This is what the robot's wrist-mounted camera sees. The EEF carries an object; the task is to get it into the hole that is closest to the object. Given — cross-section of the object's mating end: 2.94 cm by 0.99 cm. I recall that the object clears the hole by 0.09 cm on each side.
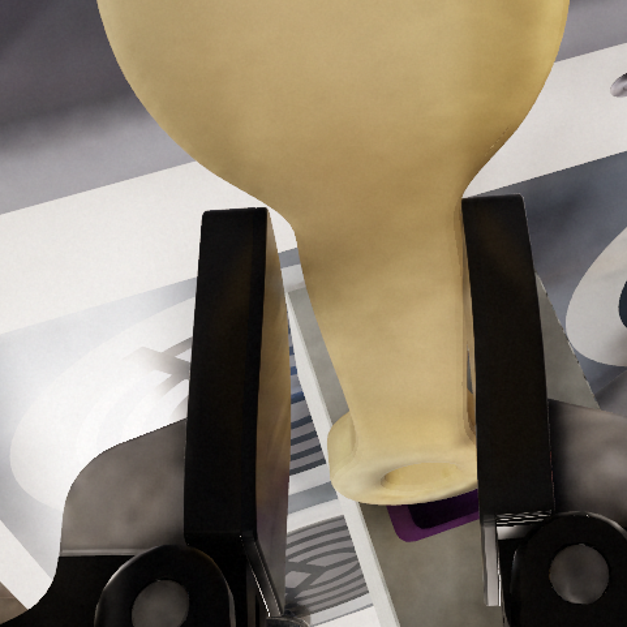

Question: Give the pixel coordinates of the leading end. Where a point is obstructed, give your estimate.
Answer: (422, 478)

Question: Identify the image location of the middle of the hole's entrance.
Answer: (489, 472)

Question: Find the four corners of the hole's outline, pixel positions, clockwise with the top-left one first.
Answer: (394, 470), (558, 415), (584, 474), (417, 532)

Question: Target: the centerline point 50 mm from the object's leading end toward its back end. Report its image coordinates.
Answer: (404, 359)

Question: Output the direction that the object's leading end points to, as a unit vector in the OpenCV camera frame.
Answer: [0.05, 0.54, 0.84]

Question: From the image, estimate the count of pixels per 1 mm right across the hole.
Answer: 5.7

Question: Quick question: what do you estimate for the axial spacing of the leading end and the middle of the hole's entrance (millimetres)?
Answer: 1.8 mm

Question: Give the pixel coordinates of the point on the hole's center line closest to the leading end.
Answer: (490, 468)

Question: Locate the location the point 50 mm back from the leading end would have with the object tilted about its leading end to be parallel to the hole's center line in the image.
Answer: (427, 355)

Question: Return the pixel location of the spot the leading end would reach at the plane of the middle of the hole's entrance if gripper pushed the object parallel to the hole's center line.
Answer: (422, 482)

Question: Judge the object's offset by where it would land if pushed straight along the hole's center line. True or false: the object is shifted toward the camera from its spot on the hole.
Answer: True

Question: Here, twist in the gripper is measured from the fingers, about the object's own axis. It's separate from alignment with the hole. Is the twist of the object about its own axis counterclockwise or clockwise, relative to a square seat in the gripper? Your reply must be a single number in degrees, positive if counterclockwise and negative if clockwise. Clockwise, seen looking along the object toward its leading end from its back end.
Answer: 4

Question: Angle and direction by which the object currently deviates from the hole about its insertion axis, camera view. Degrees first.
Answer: 12° clockwise

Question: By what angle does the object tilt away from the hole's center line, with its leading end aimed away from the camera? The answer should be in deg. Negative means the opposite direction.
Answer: 1

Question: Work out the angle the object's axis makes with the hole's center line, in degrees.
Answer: 4°
